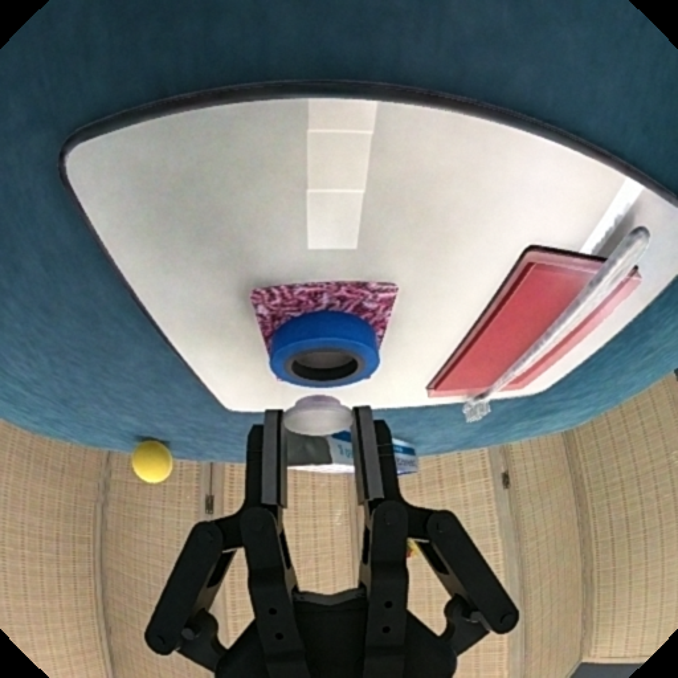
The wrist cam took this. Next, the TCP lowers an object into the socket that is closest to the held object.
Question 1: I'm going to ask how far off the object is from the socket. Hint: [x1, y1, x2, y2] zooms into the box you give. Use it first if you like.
[250, 310, 400, 460]
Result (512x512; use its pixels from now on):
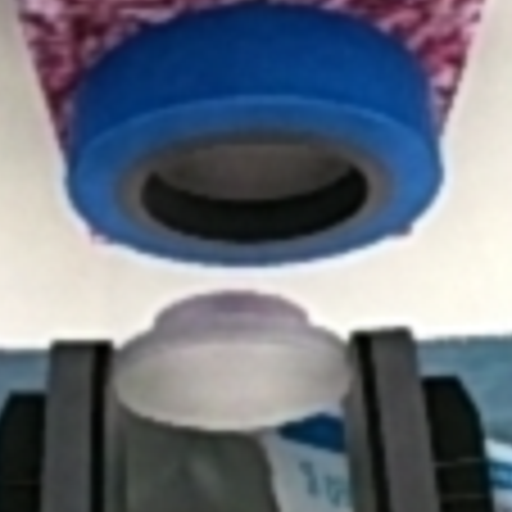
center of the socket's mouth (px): (255, 198)
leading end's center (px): (231, 325)
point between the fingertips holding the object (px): (234, 414)
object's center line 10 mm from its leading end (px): (234, 402)
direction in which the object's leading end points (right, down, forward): [-0.07, -0.80, 0.60]
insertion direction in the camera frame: [-0.05, -0.86, 0.51]
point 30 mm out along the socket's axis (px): (263, 420)
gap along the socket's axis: 19 mm
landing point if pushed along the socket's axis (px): (227, 188)
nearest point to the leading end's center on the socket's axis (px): (259, 333)

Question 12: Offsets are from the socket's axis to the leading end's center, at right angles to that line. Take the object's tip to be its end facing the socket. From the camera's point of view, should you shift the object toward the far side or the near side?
The far side

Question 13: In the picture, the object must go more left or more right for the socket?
More right

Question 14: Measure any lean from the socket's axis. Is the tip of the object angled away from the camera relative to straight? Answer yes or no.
yes

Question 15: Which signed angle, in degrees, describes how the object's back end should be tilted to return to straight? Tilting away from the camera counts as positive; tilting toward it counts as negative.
+6°

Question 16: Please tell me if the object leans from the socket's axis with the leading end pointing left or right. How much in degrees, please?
1 degree left

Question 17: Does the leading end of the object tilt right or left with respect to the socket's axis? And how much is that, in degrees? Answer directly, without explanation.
1 degree left
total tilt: 6 degrees
